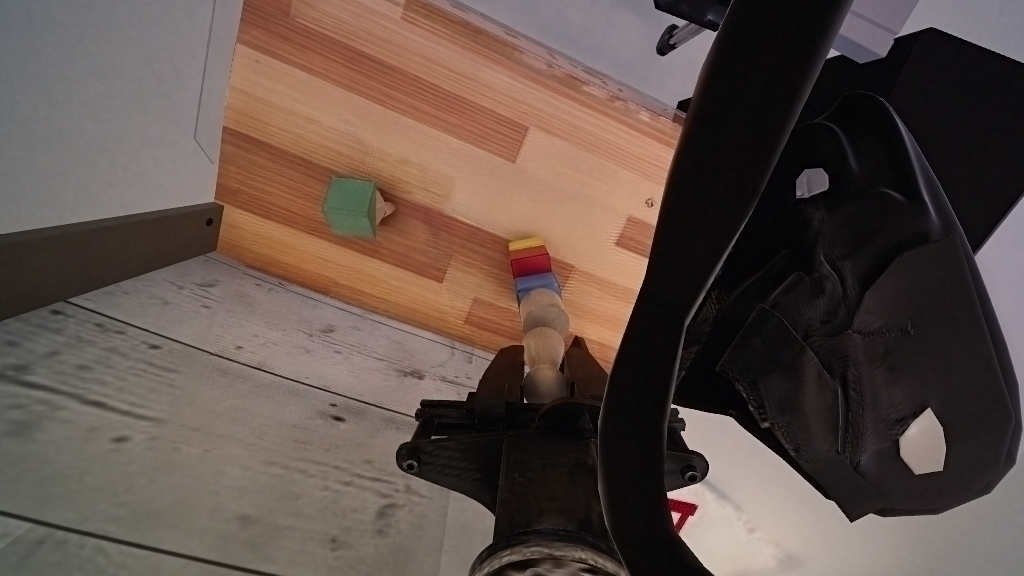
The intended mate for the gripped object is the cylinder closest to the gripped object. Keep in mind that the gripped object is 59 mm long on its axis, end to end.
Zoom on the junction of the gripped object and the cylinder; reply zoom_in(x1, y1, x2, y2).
zoom_in(460, 260, 660, 460)
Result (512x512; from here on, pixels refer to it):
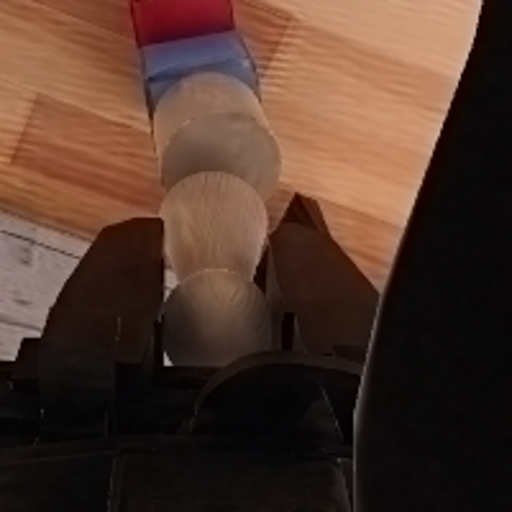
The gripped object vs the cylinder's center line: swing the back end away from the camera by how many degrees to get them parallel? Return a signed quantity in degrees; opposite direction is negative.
+7
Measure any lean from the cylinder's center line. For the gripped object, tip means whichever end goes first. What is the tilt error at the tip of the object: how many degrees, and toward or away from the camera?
7° away from the camera
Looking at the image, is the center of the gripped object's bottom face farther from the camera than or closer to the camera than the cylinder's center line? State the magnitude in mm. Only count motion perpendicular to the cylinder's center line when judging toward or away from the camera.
4.7 mm farther
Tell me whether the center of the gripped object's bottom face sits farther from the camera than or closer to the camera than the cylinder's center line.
Farther
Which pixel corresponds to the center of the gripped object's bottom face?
(212, 222)
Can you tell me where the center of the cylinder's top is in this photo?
(220, 168)
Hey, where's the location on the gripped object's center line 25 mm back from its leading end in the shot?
(214, 269)
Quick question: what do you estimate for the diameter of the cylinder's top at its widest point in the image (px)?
123
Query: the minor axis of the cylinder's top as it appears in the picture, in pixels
111
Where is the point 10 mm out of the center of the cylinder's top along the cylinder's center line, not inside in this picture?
(226, 186)
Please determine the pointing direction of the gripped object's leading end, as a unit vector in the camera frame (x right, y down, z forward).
[0.06, -0.23, 0.97]
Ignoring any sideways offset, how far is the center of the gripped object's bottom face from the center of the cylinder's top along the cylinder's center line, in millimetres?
16.1 mm
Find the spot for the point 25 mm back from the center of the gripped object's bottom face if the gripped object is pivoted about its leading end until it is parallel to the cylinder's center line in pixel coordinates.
(227, 280)
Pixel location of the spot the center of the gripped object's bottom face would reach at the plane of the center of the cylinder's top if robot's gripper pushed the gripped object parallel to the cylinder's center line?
(205, 190)
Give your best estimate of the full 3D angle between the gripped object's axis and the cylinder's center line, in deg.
8
